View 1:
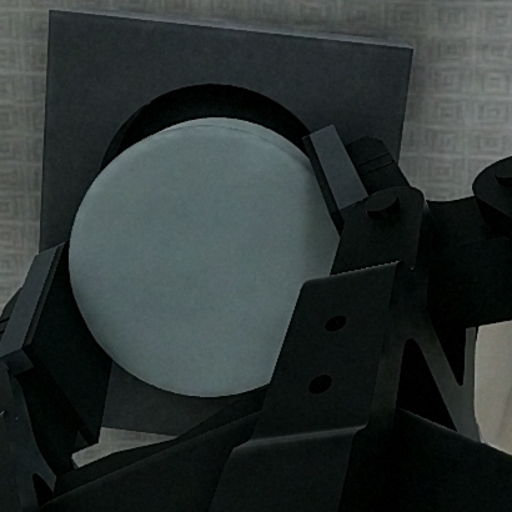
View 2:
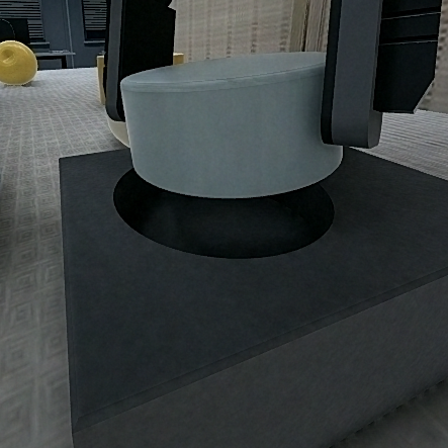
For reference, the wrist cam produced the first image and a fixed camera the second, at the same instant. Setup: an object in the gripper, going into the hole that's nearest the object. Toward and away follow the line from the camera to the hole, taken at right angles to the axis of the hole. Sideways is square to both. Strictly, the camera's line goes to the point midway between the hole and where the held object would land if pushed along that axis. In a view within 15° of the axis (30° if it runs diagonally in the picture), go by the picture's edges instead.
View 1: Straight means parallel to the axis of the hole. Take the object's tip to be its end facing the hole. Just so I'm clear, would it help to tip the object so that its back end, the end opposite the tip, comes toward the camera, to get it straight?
No
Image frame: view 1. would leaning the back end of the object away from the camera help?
yes
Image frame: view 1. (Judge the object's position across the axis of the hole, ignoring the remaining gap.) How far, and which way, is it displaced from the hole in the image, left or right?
4.1 mm right
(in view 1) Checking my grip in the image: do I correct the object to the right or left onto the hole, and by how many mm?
Left, 4.1 mm
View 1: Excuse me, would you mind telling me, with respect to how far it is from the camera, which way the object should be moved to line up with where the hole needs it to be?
Nearer the camera
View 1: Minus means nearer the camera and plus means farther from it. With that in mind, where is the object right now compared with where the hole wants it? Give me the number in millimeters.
+3.8 mm
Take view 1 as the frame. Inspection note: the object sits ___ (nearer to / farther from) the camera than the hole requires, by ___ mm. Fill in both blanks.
Farther from, 3.8 mm
